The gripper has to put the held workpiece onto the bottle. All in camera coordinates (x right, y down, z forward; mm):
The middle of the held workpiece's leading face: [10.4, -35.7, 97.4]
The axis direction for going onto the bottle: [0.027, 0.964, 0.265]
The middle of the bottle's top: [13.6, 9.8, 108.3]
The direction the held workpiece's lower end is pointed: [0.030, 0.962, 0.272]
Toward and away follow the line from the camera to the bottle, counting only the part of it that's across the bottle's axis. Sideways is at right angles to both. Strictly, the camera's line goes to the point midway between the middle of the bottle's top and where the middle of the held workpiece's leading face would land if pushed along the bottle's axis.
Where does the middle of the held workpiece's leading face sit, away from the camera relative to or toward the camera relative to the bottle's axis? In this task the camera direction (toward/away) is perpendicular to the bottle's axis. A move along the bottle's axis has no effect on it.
away
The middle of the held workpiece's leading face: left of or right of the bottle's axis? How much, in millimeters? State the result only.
left, 2.1 mm
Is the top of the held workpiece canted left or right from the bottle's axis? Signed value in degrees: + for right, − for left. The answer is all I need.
0
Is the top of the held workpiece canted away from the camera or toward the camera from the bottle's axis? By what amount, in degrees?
0 degrees
